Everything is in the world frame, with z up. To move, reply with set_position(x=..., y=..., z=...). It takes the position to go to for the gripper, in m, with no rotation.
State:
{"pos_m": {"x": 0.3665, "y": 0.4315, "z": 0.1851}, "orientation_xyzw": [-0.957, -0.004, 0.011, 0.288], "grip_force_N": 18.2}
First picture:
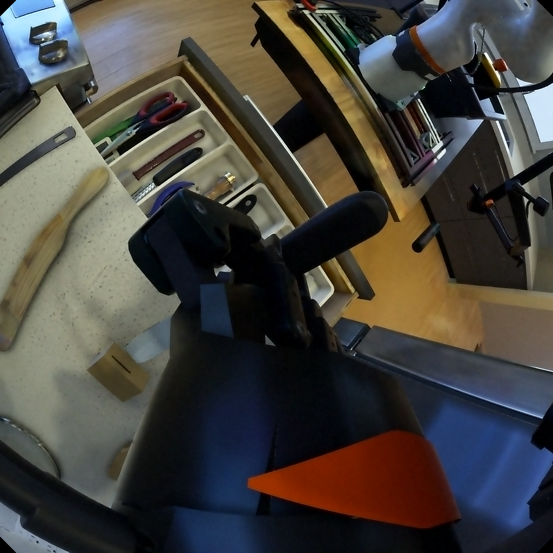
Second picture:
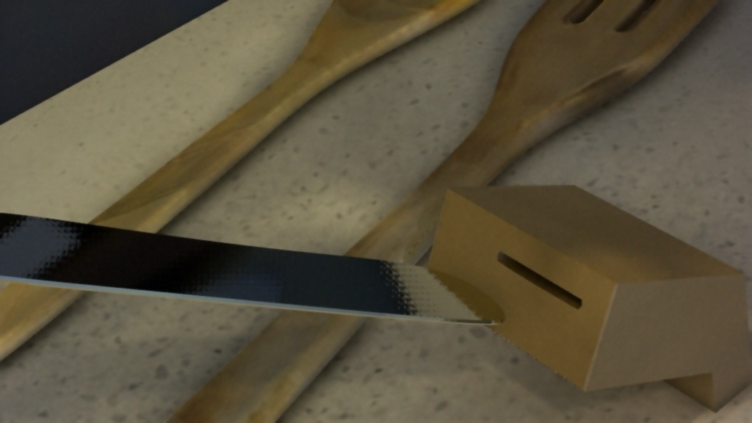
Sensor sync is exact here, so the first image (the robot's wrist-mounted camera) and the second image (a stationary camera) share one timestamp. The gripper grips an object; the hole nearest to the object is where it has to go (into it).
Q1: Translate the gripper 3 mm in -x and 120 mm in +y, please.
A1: set_position(x=0.3635, y=0.5515, z=0.1851)
